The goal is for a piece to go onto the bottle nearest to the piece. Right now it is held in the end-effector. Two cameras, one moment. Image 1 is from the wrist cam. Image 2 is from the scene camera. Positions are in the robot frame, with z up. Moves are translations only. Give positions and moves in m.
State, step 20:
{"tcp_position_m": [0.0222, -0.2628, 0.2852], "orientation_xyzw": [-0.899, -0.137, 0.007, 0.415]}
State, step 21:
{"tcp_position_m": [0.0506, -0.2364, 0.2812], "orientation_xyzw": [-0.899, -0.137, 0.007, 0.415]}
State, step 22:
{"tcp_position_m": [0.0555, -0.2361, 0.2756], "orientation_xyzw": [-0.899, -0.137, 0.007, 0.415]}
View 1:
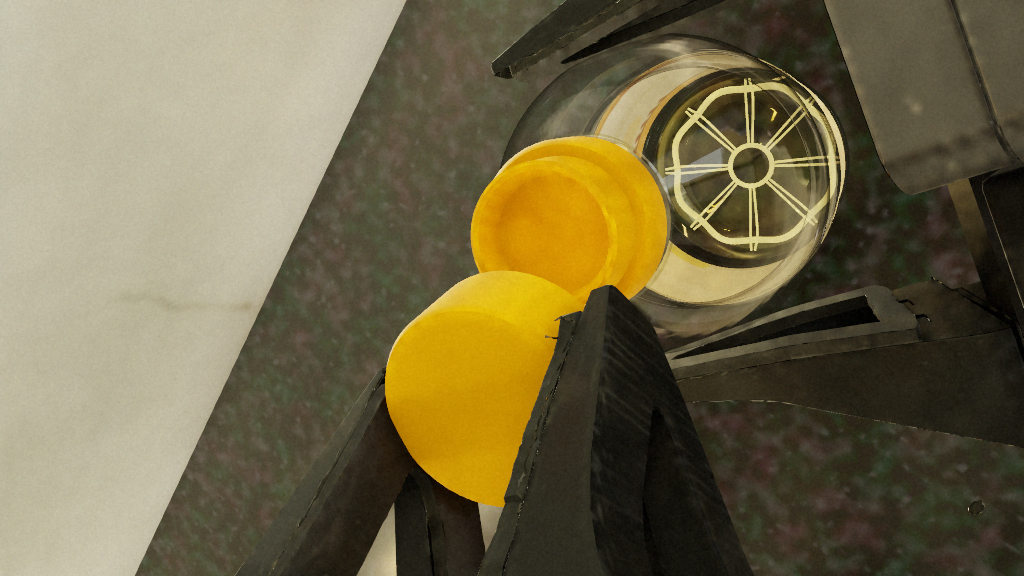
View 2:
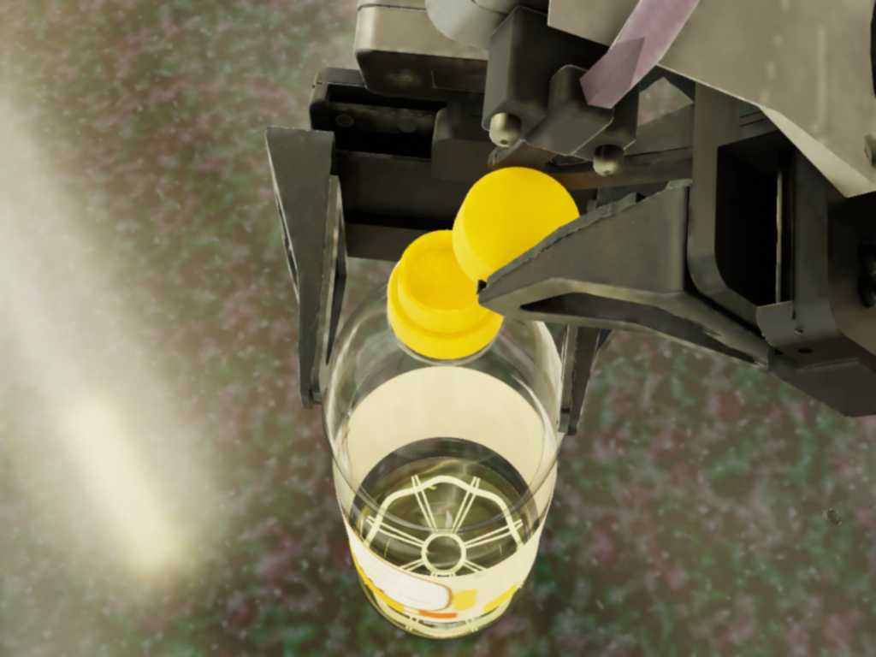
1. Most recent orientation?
[-0.899, -0.137, 0.007, 0.415]
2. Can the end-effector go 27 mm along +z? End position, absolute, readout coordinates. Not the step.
[0.0555, -0.2361, 0.3026]
